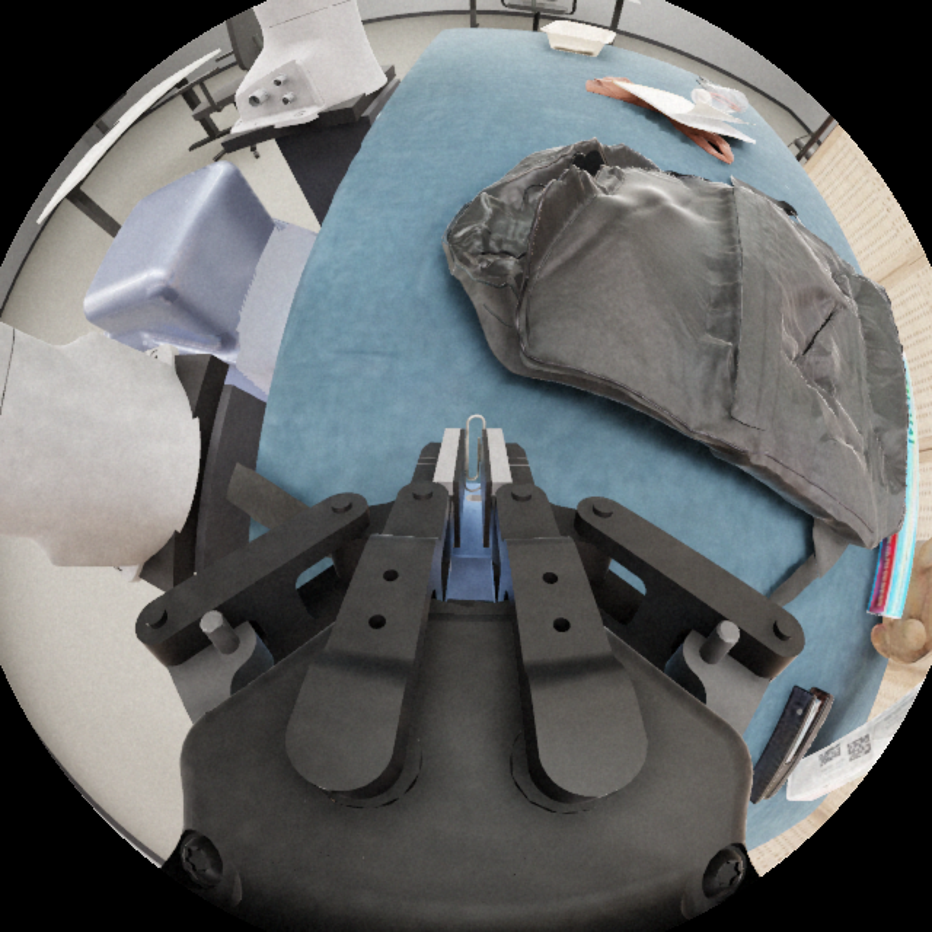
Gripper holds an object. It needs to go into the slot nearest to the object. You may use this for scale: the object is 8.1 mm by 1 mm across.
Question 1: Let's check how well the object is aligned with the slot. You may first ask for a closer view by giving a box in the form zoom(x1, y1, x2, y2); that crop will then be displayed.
zoom(420, 420, 570, 570)
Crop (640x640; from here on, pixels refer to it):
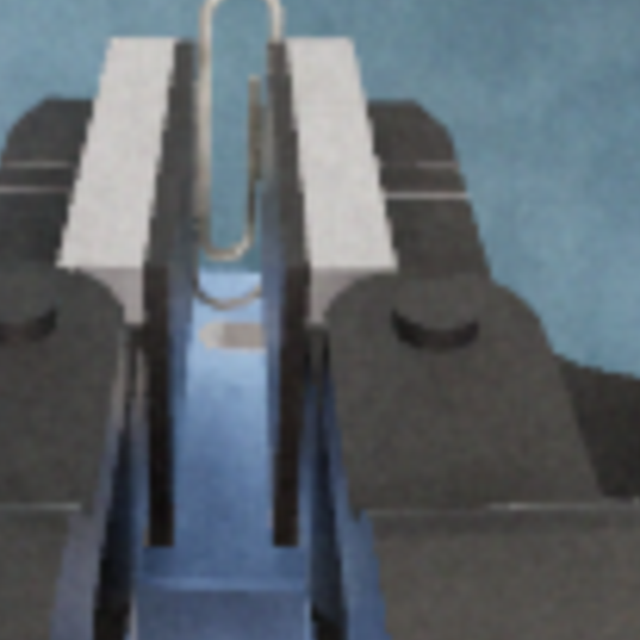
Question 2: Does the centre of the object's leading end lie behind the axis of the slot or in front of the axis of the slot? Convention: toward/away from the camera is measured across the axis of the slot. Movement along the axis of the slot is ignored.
in front
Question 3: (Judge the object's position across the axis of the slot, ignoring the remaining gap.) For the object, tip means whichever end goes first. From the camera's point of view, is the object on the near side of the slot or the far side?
The near side.
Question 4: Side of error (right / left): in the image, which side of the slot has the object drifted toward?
Left
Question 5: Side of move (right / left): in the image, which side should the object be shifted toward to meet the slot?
Right
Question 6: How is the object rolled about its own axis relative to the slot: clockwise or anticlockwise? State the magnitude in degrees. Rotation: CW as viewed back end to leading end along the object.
Hard to tell from this view: somewhere between 4° anticlockwise and 36° anticlockwise. A closer look or another angle would help.
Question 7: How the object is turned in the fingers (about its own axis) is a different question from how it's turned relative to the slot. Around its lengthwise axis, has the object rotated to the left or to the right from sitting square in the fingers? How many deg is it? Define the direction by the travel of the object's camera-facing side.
Unclear from this view: somewhere between 1° left and 31° right. A closer look or another angle would help.
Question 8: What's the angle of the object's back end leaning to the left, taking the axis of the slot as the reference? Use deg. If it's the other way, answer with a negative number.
0
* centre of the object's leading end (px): [230, 309]
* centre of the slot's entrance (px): [272, 336]
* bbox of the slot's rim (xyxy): [211, 322, 332, 351]
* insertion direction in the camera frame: [-0.01, 0.90, 0.44]
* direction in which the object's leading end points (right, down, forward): [-0.01, 0.90, 0.43]
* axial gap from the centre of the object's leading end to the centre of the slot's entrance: 9.9 mm
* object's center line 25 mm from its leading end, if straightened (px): [237, 40]
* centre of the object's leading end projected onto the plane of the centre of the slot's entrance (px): [228, 403]
